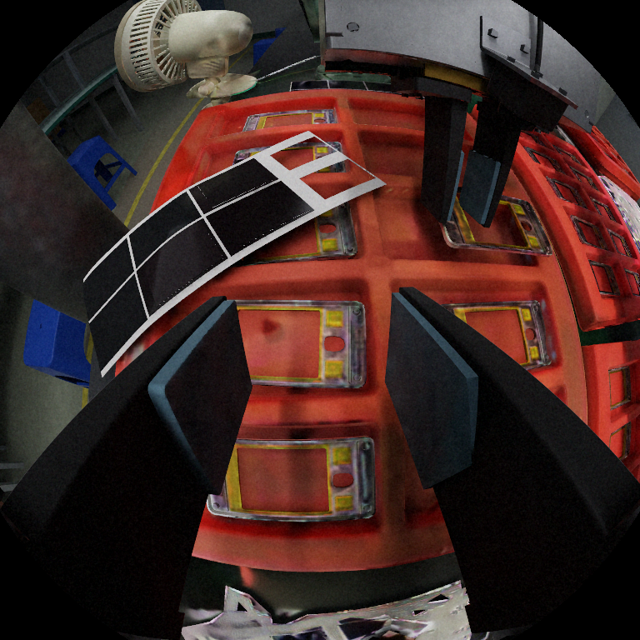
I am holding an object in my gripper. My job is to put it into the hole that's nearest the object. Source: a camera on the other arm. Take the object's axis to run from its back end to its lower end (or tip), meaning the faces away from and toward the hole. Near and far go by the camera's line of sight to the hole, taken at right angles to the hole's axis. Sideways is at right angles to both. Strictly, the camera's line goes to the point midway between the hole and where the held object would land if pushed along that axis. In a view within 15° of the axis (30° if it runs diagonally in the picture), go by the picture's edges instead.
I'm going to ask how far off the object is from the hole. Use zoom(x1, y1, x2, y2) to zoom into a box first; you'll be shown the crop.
zoom(310, 100, 610, 400)
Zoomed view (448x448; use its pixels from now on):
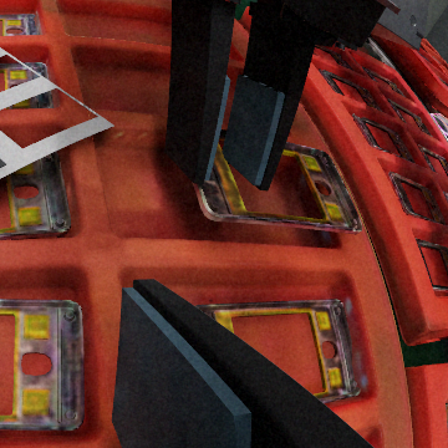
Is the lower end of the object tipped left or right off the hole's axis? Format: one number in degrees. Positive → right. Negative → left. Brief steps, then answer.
Lower end at [276, 182]
10 mm back along its center line: [287, 169]
If it were straight, that would be at [287, 169]
The difference has a component of 0.1 px right
At about 2.31 px/mm, that's 0.1 / 2.31 = 0.0 mm
Its back end leans asin(0.0 / 10) = 0° that way
=> 0
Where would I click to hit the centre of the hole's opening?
[229, 182]
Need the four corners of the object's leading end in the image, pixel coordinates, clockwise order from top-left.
[170, 130], [323, 156], [359, 236], [203, 222]
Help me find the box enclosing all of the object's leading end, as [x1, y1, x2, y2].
[170, 130, 359, 236]
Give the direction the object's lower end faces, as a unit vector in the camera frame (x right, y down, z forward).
[0.01, 0.29, 0.96]
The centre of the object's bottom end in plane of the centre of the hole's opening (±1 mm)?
no
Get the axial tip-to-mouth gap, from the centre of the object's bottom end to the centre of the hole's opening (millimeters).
14.8 mm
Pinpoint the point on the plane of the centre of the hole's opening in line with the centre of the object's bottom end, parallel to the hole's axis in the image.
[261, 200]
